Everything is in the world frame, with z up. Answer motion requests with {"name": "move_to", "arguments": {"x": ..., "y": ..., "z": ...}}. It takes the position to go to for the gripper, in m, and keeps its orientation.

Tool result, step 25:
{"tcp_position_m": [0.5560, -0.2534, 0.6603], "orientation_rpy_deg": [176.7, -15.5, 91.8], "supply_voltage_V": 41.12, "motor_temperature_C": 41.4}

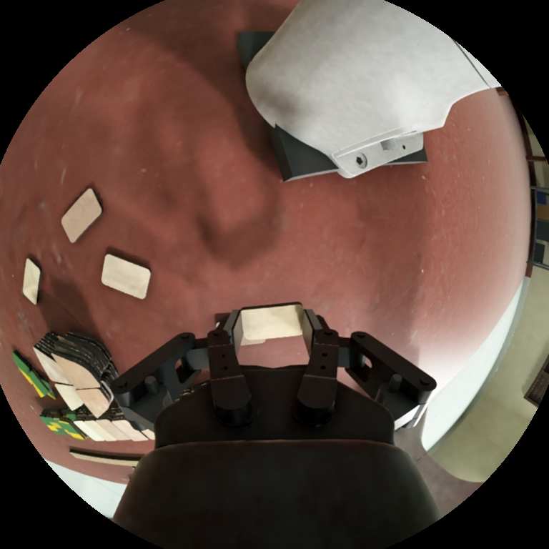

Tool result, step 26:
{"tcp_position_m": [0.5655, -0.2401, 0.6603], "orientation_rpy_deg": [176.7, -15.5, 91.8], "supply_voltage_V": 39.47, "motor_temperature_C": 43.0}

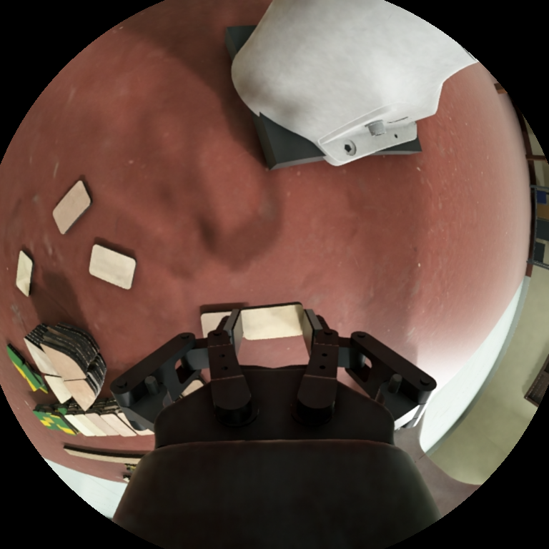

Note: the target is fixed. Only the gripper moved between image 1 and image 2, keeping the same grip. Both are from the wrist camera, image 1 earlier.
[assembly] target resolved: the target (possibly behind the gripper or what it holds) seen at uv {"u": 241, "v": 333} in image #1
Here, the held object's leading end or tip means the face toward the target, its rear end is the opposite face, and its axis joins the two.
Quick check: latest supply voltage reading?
39.47 V
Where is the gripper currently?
[0.5655, -0.2401, 0.6603]
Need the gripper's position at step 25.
[0.5560, -0.2534, 0.6603]
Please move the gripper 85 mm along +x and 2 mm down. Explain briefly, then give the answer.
Now at [0.5655, -0.2401, 0.6603]
Move by [0.0850, 0.0000, -0.0020]
x: 0.5655 + 0.0850 = 0.6505
y: -0.2401 + 0.0000 = -0.2401
z: 0.6603 - 0.0020 = 0.6583
Answer: {"name": "move_to", "arguments": {"x": 0.6505, "y": -0.2401, "z": 0.6583}}
